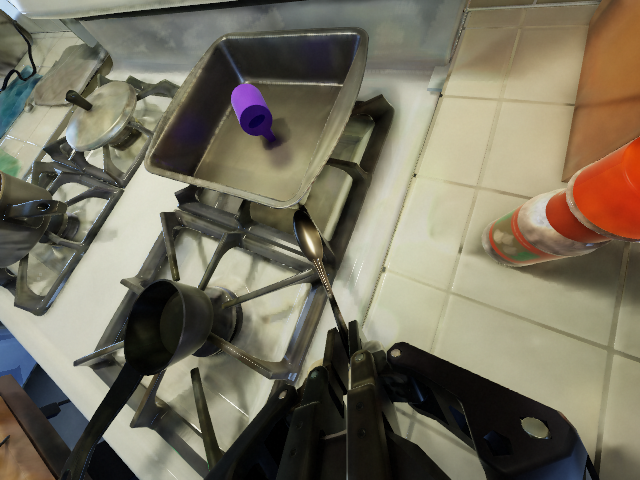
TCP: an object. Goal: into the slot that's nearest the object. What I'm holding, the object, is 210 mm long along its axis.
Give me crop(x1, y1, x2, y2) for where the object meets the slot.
crop(170, 70, 420, 320)
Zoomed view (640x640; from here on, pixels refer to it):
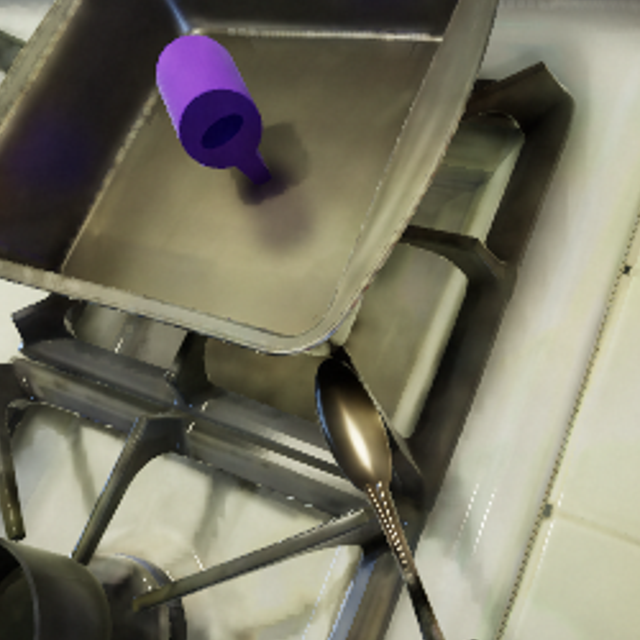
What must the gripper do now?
Tilt the object's rear end 2 deg right and 4 deg away from the camera, pivoting on its leading end. Shift the object 11 mm towards the camera. Then push it straight in.
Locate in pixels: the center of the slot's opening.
(222, 131)
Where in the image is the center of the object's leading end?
(325, 359)
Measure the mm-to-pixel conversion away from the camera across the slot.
2.2
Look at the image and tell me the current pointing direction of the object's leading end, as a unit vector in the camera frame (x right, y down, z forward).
[-0.36, -0.84, 0.40]
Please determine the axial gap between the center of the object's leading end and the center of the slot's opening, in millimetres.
121 mm
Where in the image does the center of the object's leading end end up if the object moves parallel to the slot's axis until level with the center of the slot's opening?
(230, 152)
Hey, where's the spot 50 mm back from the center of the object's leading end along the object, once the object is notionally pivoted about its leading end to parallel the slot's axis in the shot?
(376, 472)
